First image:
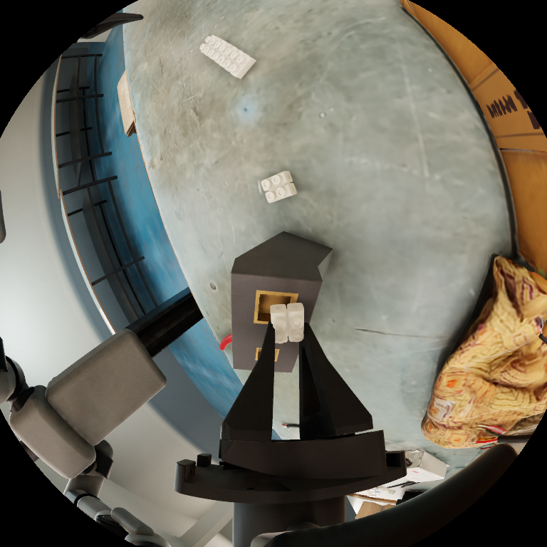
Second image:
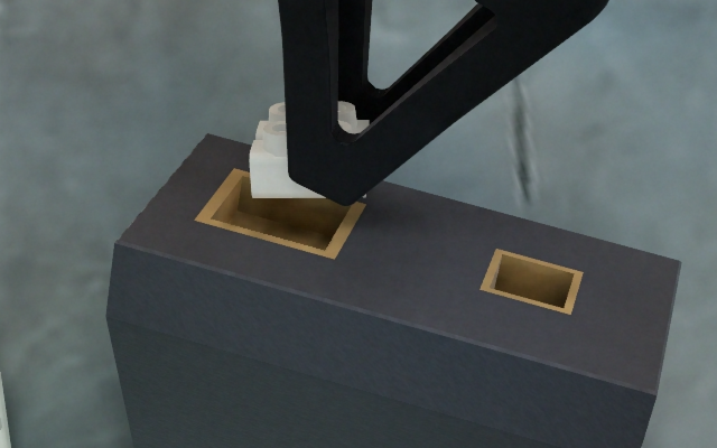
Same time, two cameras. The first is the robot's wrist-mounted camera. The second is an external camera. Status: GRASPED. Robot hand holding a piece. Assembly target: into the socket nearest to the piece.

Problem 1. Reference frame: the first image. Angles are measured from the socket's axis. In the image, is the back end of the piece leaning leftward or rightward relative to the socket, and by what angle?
Rightward, 2°
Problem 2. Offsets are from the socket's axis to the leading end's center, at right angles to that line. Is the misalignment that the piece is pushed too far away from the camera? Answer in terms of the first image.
Yes
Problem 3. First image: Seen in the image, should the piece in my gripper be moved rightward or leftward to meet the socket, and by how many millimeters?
Leftward, 8 mm
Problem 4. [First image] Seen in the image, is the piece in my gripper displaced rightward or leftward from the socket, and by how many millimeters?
Rightward, 8 mm
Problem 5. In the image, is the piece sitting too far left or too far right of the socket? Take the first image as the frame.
Right
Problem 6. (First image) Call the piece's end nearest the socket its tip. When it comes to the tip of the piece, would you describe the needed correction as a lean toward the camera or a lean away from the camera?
Toward
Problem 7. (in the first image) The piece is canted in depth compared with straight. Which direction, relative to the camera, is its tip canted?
Away from the camera
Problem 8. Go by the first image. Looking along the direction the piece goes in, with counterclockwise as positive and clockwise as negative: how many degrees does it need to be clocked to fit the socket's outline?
-10°
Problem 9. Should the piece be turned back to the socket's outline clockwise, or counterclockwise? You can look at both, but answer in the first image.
clockwise
